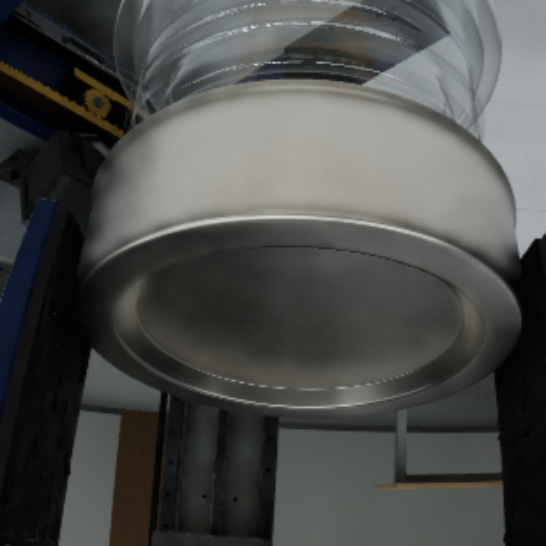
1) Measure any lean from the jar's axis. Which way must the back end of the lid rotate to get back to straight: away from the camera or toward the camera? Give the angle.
Away from the camera, 10°
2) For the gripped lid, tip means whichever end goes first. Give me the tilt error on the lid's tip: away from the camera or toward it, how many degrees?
Away from the camera, 10°
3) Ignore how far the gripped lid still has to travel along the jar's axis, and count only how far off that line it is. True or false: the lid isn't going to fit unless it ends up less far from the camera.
True
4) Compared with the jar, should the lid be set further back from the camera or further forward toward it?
Further forward
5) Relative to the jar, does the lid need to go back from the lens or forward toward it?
Forward toward the lens, 6.1 mm.
